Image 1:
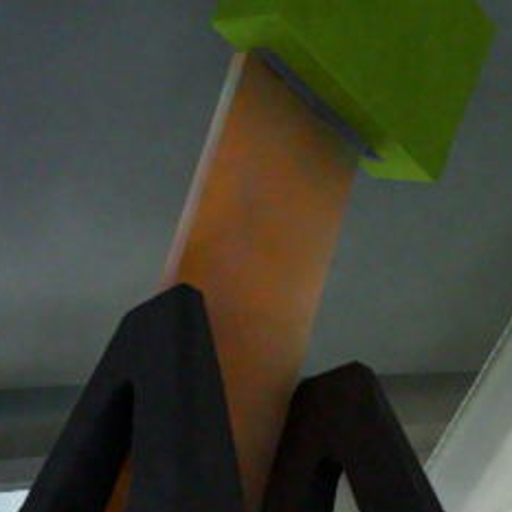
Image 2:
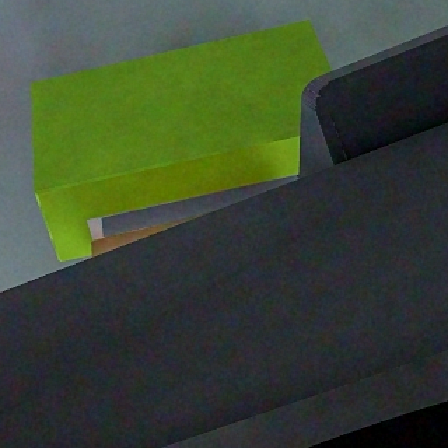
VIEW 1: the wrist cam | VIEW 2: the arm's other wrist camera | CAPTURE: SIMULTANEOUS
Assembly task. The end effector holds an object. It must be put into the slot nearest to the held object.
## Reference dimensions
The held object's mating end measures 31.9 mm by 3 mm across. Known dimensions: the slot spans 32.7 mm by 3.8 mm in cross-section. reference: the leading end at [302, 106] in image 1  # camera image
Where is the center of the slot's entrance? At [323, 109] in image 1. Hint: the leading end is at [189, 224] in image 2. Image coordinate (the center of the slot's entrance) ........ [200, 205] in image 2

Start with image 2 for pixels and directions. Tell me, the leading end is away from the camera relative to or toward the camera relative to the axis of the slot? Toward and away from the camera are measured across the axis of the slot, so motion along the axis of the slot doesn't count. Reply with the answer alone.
Away

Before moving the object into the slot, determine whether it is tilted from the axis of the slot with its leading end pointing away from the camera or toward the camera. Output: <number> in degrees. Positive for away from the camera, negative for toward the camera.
+8

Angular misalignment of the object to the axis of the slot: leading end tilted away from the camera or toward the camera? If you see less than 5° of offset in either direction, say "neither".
Away

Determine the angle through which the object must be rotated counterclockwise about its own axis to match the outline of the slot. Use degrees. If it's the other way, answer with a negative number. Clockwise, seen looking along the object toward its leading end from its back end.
-3

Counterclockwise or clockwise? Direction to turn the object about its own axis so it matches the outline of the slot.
Clockwise
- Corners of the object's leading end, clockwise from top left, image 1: [234, 53], [247, 50], [361, 152], [348, 153]
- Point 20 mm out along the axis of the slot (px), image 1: [279, 215]
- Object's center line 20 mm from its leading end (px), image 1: [269, 212]
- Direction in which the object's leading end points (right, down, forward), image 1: [0.28, -0.93, 0.24]
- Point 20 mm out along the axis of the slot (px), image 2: [219, 290]
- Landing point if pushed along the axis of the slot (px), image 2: [188, 221]
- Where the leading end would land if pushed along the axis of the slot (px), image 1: [304, 101]
